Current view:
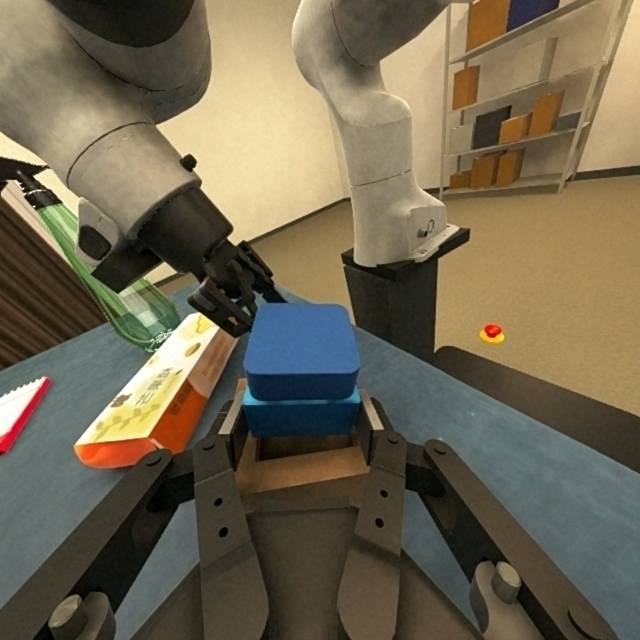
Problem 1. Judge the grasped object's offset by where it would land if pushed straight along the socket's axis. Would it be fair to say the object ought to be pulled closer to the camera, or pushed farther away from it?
pulled
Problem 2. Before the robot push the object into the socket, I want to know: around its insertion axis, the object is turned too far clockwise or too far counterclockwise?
Too far clockwise
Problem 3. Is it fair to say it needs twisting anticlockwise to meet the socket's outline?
Yes
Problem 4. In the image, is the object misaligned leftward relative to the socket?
Yes
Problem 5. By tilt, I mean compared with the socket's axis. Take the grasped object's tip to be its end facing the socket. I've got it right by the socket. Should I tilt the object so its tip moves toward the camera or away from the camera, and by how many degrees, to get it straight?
Tip toward the camera, 17°
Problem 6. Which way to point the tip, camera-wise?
Toward the camera.
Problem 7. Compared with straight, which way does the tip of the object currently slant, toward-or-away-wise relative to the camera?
Away from the camera
